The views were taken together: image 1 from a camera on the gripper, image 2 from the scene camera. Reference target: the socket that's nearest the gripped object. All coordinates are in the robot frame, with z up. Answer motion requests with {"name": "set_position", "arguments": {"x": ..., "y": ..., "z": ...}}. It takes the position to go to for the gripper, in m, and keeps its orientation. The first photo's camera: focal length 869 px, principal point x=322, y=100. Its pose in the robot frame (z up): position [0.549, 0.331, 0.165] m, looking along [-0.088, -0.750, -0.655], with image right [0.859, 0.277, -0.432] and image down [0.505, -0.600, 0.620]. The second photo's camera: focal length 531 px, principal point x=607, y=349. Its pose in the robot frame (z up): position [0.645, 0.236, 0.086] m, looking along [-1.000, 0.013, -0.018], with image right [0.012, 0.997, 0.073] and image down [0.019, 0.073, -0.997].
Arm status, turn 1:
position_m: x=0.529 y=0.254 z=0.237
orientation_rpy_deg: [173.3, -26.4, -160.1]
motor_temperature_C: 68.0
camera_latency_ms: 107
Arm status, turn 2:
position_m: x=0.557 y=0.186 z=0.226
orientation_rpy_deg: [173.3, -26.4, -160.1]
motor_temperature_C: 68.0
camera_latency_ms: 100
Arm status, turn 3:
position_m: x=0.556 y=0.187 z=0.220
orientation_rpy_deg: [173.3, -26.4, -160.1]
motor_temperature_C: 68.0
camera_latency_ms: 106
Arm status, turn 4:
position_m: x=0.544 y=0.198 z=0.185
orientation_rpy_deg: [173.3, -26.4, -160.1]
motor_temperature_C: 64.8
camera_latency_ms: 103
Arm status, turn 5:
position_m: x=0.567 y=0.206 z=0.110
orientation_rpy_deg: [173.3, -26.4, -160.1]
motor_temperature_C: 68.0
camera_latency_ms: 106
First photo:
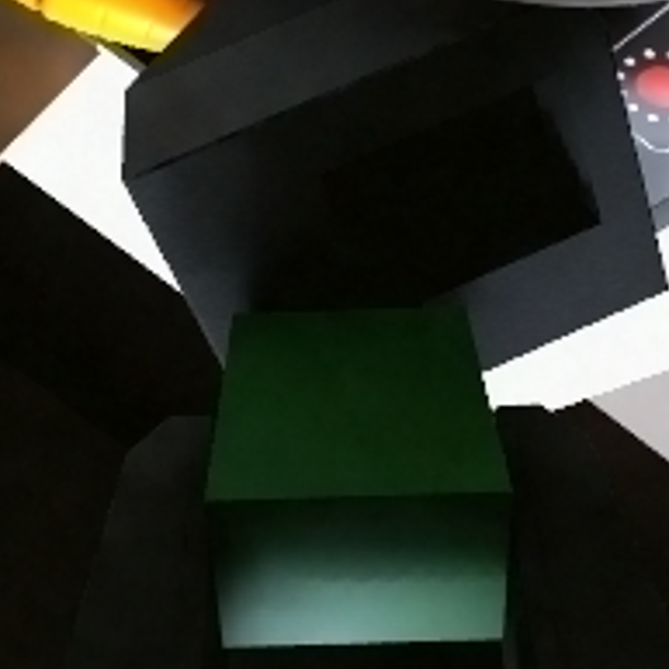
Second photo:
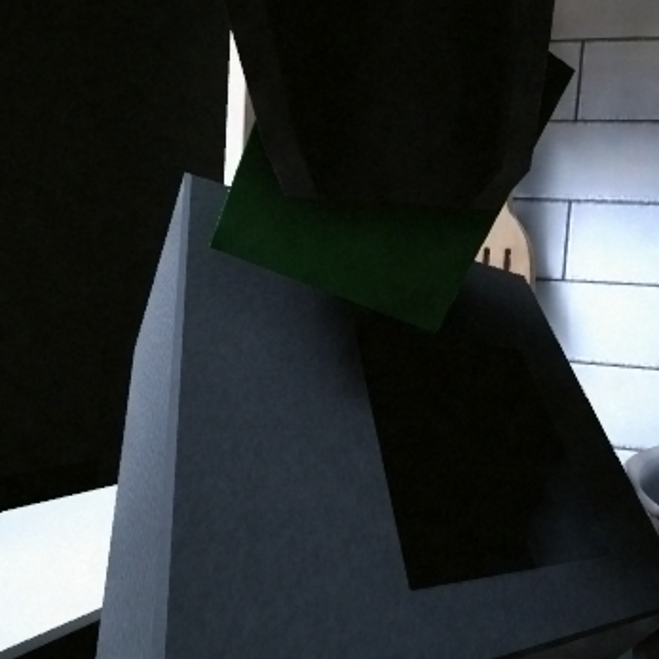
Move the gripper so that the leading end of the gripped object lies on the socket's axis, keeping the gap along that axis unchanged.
{"name": "set_position", "arguments": {"x": 0.572, "y": 0.232, "z": 0.088}}
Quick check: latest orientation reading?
[173.3, -26.4, -160.1]
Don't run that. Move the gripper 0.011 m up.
{"name": "set_position", "arguments": {"x": 0.567, "y": 0.206, "z": 0.121}}
